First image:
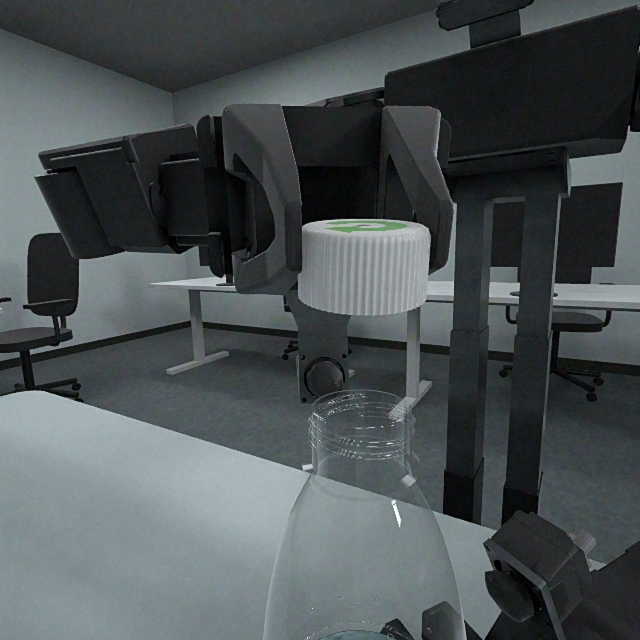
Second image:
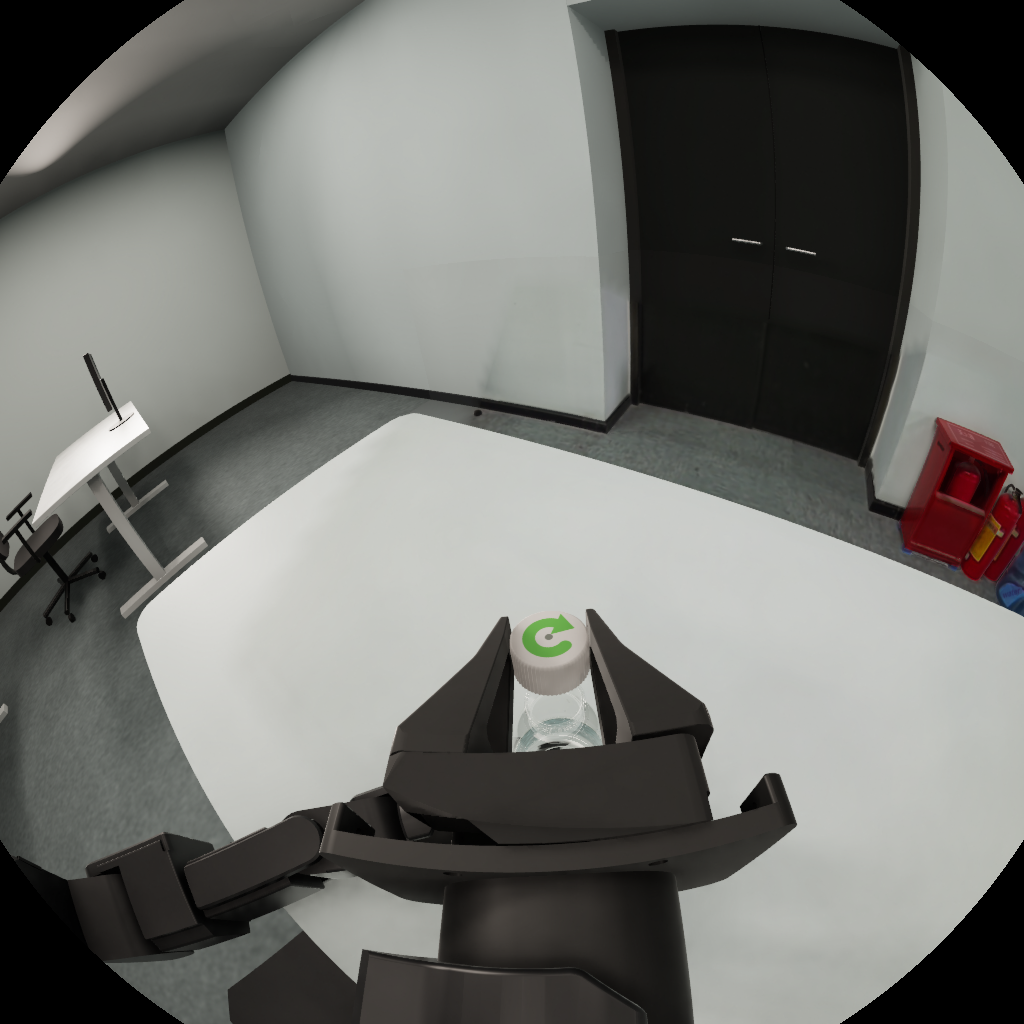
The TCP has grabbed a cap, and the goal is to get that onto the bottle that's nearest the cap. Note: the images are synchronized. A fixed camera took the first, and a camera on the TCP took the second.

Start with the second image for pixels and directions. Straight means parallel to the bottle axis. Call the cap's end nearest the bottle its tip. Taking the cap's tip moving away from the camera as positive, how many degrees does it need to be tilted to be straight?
10°

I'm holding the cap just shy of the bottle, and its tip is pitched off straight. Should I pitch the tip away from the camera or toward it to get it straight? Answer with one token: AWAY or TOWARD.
AWAY

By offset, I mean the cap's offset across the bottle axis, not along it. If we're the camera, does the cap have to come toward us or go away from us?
toward us
